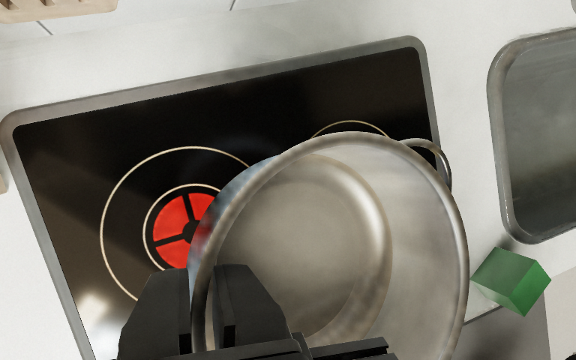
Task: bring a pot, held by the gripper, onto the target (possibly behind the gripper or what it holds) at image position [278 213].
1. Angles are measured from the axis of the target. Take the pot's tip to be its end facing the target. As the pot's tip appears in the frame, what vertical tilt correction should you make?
Tip tilted up
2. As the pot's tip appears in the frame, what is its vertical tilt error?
Tip tilted down
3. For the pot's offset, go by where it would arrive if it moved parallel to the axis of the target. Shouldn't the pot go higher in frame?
Yes
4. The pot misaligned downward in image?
Yes
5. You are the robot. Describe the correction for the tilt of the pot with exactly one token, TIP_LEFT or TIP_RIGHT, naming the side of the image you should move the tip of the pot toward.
TIP_RIGHT
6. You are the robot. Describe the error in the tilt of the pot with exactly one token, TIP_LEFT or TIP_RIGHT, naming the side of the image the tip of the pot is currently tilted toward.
TIP_LEFT
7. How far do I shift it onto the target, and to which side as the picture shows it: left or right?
10 mm to the right
